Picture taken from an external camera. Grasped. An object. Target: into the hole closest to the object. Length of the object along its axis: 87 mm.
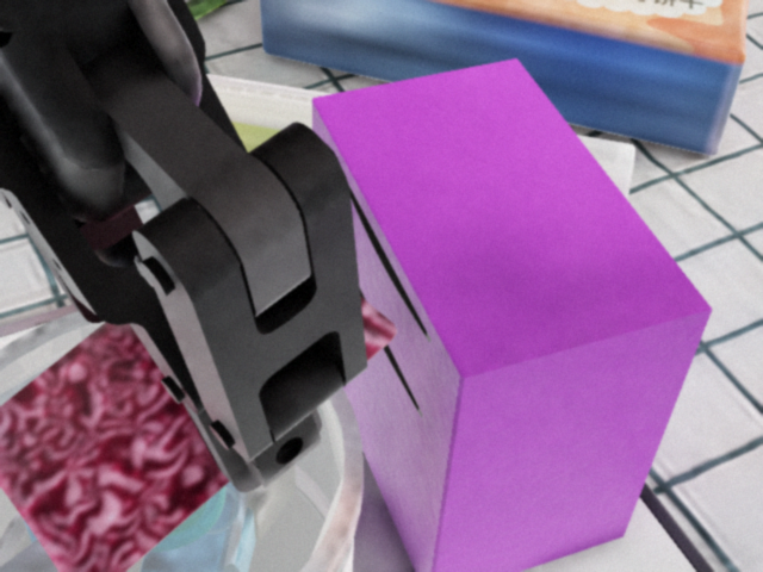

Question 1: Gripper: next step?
Tilt the object's back end 26 degrees up in the image, pivoting on its leading end. Then slide it straight in.
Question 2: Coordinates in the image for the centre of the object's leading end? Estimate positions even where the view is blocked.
(324, 264)
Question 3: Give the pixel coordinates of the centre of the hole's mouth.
(379, 250)
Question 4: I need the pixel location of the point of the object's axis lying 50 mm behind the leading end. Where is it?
(157, 406)
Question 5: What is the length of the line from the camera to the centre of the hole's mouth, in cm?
25.5 cm
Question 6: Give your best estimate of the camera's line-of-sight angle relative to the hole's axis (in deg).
74 degrees
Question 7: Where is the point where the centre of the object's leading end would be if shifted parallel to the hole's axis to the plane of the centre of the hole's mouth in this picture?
(379, 251)
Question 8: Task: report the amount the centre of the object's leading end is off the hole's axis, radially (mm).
0 mm
